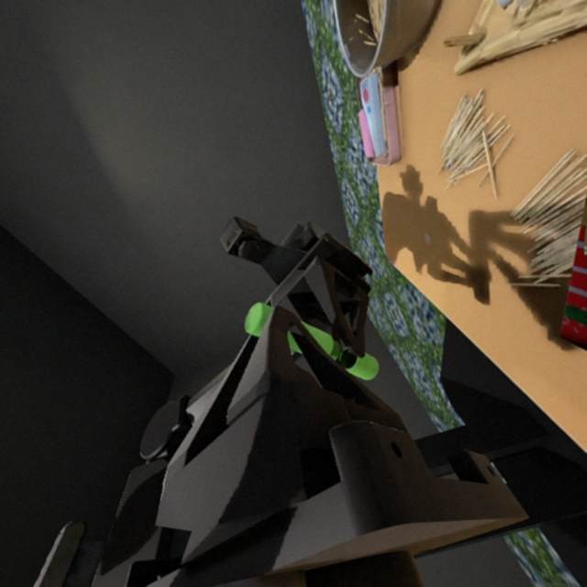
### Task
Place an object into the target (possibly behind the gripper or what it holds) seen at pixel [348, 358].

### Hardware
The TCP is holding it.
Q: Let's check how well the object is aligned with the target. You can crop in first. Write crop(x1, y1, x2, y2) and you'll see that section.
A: crop(300, 300, 400, 400)
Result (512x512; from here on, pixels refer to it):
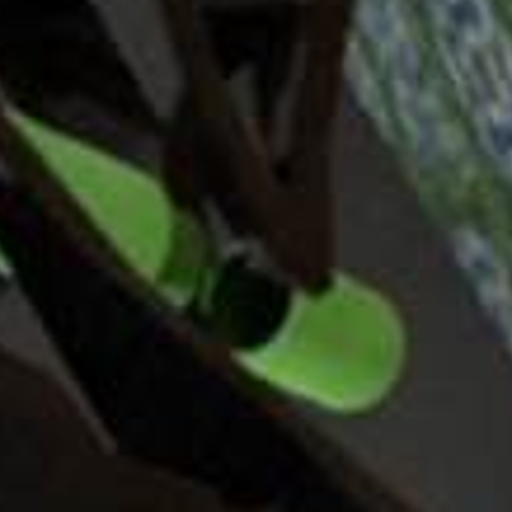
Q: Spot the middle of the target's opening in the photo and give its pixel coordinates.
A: (249, 298)
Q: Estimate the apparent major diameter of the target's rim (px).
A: 110 px
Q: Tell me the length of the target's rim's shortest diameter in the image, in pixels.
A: 82 px
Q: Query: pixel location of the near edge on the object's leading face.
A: (203, 279)
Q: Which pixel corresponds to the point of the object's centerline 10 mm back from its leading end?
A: (119, 240)
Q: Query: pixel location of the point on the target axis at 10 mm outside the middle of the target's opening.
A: (204, 276)
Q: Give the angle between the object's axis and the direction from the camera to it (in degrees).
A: 44.5°
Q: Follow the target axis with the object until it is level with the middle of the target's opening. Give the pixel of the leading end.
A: (247, 301)
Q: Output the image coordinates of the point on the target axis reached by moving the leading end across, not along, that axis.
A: (170, 259)
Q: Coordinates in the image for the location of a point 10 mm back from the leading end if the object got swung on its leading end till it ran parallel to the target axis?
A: (117, 236)
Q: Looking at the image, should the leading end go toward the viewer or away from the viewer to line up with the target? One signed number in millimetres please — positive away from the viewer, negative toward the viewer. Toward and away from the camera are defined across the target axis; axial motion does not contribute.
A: 0
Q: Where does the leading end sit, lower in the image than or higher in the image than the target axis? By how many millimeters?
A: 0 mm
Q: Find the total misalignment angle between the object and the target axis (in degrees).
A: 4.2°
